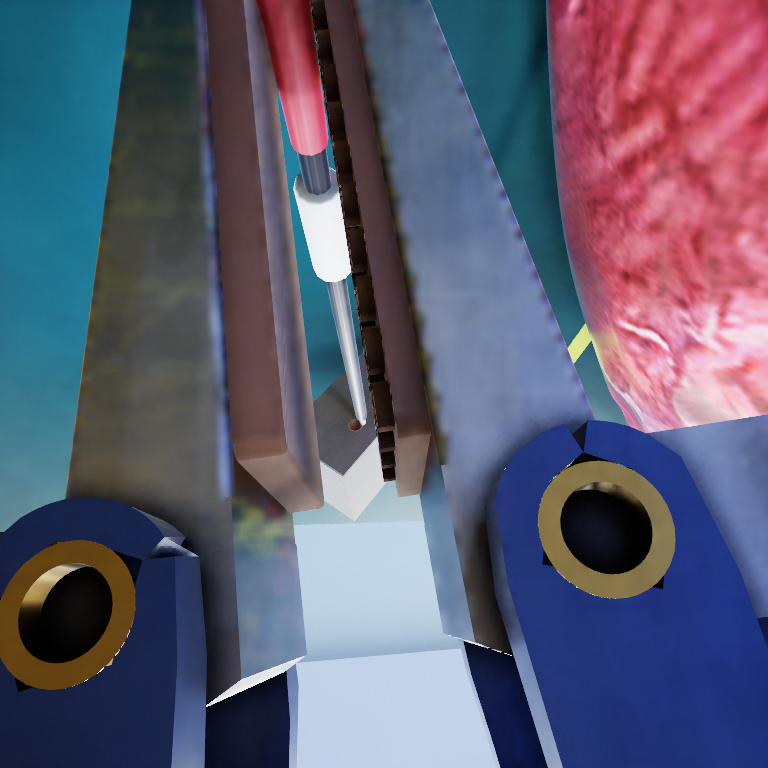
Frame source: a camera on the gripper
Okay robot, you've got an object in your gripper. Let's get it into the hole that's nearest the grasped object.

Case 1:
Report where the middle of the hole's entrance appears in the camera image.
(355, 425)

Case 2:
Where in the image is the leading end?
(362, 422)

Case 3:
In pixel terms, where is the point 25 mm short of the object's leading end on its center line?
(359, 404)

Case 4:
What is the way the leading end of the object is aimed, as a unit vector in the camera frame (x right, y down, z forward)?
[0.01, 0.31, 0.95]

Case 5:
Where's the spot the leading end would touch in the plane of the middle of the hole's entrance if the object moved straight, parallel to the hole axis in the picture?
(363, 424)

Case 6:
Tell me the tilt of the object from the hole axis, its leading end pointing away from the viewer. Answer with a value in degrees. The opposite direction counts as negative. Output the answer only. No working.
+20
